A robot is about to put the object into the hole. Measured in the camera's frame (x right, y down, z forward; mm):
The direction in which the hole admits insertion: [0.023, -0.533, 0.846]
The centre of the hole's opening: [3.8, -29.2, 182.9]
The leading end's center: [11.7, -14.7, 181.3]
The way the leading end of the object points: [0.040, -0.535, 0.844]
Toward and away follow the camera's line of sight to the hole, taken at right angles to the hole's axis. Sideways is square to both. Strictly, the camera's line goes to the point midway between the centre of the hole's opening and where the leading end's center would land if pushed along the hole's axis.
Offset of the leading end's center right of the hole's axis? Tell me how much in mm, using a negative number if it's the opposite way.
8

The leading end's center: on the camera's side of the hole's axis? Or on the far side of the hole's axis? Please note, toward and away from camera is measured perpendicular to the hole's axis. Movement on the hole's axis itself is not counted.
far side

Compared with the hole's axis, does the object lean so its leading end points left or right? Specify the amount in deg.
right, 1 degree
